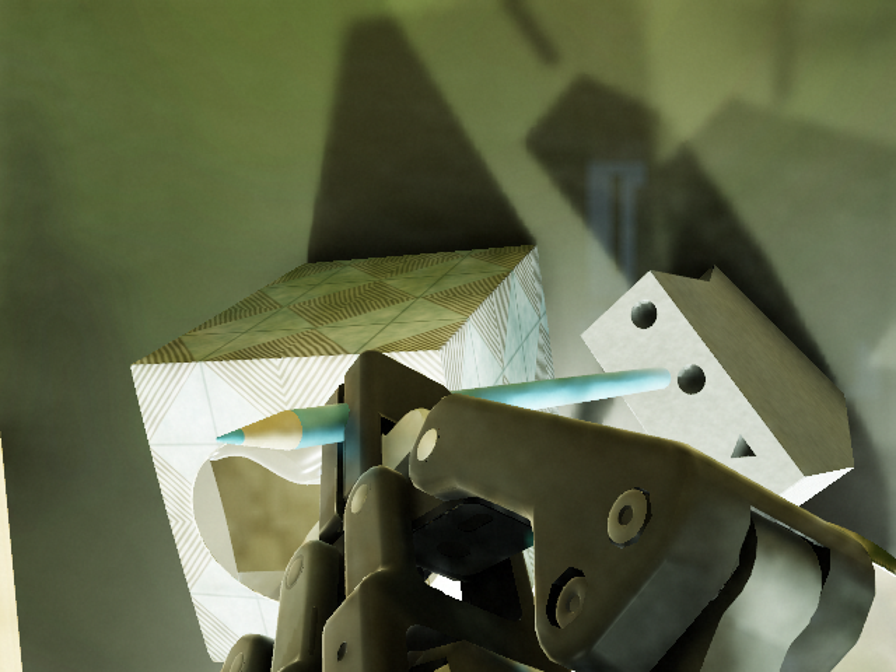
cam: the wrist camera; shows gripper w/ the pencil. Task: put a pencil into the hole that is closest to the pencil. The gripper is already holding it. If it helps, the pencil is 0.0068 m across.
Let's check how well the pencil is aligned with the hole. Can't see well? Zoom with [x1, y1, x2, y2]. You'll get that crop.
[570, 300, 720, 450]
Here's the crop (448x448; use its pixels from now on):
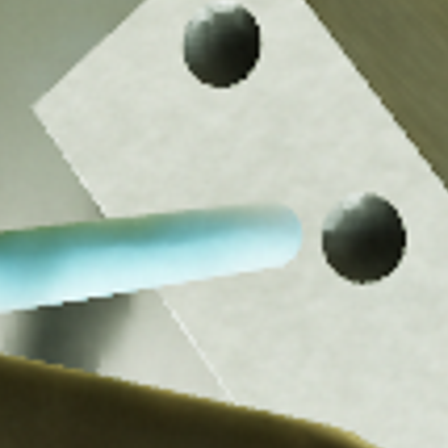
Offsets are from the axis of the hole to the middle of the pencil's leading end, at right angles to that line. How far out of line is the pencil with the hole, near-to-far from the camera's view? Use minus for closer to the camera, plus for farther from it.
+2 mm
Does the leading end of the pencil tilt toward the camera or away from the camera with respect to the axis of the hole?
away
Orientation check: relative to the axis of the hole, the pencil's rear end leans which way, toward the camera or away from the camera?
toward
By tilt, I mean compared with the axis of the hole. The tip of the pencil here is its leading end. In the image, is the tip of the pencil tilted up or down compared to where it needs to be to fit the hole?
up
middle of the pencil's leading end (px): (274, 232)
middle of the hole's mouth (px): (363, 238)
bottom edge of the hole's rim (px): (363, 284)
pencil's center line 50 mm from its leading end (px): (45, 265)
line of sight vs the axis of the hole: 25°
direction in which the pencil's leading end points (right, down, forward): [0.58, -0.02, 0.81]
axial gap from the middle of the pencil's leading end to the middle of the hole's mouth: 16 mm
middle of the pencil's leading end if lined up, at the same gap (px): (294, 237)
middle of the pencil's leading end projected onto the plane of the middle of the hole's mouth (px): (344, 234)
